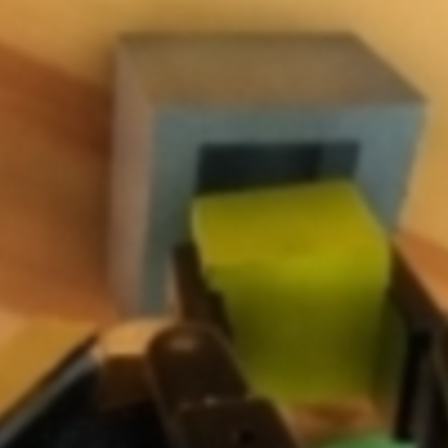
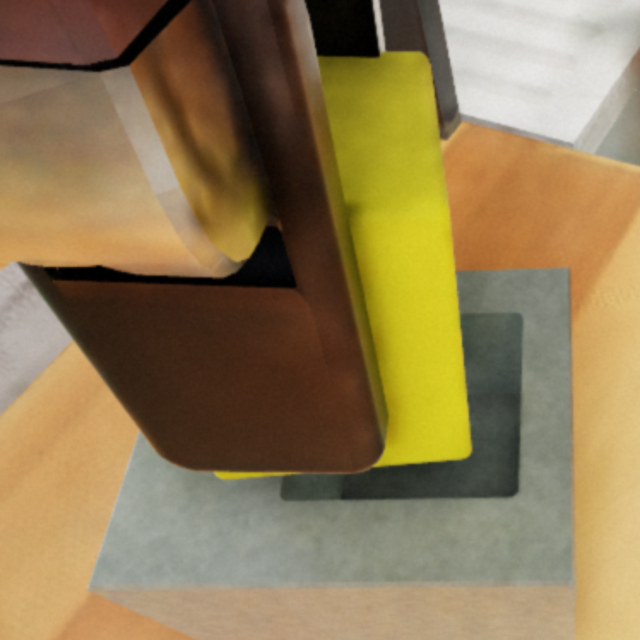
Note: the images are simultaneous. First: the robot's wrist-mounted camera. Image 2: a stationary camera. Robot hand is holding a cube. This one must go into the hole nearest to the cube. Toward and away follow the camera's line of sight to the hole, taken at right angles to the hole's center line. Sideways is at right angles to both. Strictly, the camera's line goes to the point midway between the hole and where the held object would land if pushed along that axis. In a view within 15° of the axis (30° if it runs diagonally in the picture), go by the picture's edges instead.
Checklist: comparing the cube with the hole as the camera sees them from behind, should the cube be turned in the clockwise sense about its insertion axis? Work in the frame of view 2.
Yes
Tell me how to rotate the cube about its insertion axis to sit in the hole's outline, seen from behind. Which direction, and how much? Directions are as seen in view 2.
Clockwise, 9.0 degrees
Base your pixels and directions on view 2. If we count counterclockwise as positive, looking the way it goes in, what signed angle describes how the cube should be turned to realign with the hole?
-9.0°
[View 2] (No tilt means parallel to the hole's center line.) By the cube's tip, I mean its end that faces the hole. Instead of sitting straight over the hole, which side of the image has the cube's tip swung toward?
Left
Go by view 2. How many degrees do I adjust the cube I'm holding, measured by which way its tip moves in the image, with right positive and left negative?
7.8°
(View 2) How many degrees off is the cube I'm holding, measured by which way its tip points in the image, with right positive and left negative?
-7.8°
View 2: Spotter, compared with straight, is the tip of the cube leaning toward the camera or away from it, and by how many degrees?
Toward the camera, 5.0°
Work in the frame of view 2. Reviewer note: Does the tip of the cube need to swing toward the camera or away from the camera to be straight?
The tip needs to swing 5.0° away from the camera.
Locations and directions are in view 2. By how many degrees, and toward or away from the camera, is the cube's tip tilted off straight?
5.0 degrees, toward the camera.
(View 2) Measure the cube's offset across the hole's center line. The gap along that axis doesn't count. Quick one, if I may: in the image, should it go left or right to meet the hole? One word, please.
right
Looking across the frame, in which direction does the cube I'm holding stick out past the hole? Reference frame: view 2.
To the left.
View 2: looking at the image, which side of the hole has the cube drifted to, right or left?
left
